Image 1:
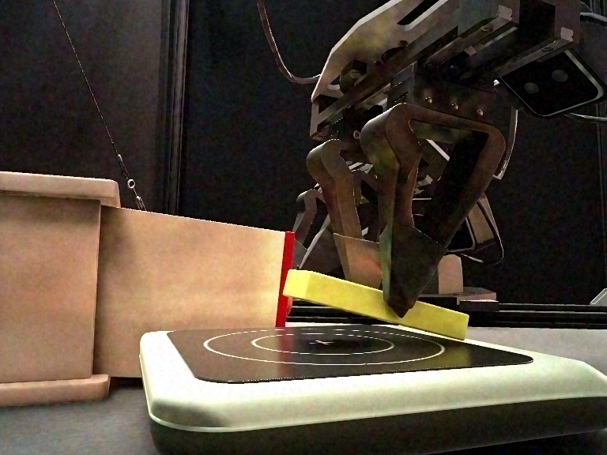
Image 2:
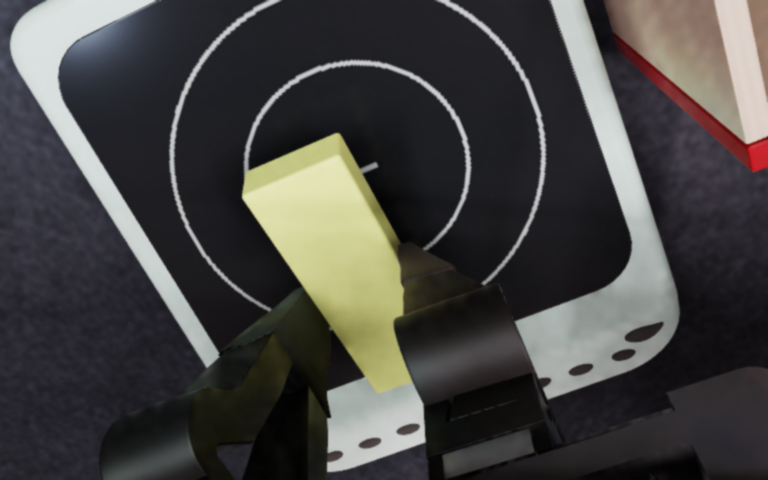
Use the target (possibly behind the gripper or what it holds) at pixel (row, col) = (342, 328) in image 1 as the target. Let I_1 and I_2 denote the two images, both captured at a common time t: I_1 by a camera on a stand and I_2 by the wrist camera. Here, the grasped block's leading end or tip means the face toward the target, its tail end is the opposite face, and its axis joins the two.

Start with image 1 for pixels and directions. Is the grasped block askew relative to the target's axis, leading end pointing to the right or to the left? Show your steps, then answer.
Leading end at [373, 318]
10 mm back along its center line: [378, 295]
If it were straight, that would be at [373, 295]
The difference has a component of 5.2 px to the right
At about 2.3 px/mm, that's 5.2 / 2.3 = 2.3 mm
Its tail end leans asin(2.3 / 10) = 13° that way, so its leading end points to the left
Answer: left
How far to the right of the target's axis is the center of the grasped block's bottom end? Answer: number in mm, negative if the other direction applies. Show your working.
Leading end at [373, 318], target at [328, 342]
Gap along the axis ≈ 10.7 mm
Pushed straight on, it lands at [373, 343]
Its miss has a component of 45.6 px to the right
Scale that way ≈ 2.31 px/mm
Offset = 45.6 / 2.31 = 19.7 mm
Answer: +19.7
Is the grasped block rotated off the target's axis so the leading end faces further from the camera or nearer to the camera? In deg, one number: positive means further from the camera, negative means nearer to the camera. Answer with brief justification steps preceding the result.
If it were straight, the grasped block would be seen about 85° from end-on
It's seen about 90° from end-on
Its tail end leans 90 - 85 = 5° further from the camera, so its leading end points nearer to the camera
Answer: -5
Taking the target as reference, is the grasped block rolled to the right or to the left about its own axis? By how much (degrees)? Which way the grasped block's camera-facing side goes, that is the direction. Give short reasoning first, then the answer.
Across its leading end, its midline runs from [291, 297] to [446, 336]
Matched to the target, that would run from [291, 297] to [446, 336]
So it's rolled about 0°
Answer: 0°
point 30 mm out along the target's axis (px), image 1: [328, 273]
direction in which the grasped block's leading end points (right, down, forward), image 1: [-0.24, 0.96, -0.15]
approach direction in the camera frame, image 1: [-0.01, 1.00, -0.10]
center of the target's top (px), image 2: [361, 181]
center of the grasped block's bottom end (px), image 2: [359, 262]
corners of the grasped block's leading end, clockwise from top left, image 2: [244, 171], [339, 130], [454, 338], [374, 366]
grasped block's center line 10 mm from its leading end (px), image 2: [360, 286]
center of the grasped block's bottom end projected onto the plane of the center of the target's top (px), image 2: [360, 246]
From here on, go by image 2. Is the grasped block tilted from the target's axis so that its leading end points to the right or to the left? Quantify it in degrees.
5° left
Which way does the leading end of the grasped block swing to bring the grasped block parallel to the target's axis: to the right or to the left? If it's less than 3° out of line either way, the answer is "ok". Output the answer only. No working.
right
